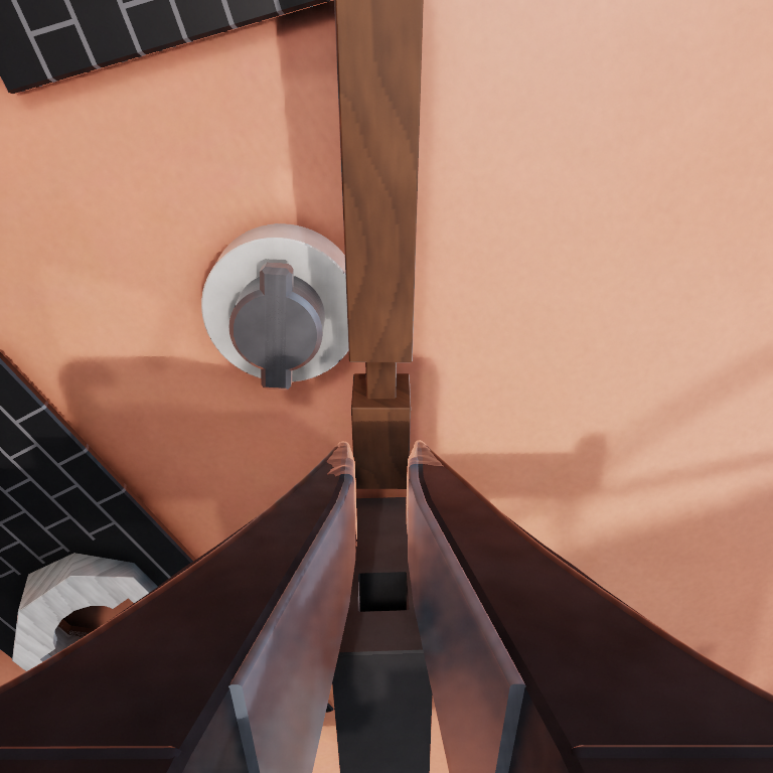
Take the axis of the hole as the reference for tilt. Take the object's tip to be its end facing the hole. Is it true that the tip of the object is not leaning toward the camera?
Yes
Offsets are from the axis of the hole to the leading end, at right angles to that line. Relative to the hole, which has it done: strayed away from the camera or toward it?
toward
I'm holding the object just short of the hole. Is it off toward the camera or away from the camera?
It's off toward the camera.
